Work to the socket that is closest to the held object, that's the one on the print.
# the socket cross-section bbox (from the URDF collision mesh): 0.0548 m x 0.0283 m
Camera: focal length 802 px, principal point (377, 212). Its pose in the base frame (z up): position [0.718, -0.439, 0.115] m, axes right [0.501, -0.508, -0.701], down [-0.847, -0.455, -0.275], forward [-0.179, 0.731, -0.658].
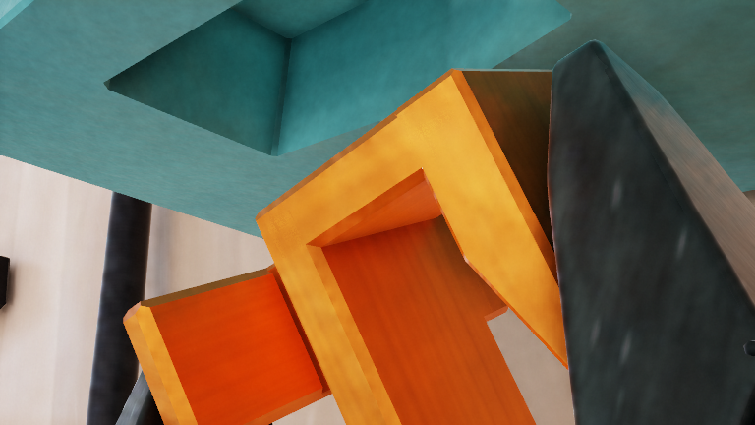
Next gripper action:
Swing the held object's tail end 30° left and 5° to the near side, pivoting on its leading end. Shift the held object 2.6 mm left and 2.7 mm to the far side. Then slide it straight in.

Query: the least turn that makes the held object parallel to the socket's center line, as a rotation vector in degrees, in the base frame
[-16, 20, -16]

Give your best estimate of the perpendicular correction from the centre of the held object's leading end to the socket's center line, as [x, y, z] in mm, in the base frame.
[-2.3, 2.9, 0.3]

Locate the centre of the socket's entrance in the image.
(326, 65)

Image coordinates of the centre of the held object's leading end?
(336, 199)

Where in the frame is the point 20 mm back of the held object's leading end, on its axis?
(418, 376)

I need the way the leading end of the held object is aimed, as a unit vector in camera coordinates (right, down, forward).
[-0.42, -0.89, 0.17]

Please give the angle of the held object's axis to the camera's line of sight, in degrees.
78°

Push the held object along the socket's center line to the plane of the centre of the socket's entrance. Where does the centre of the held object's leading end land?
(350, 56)
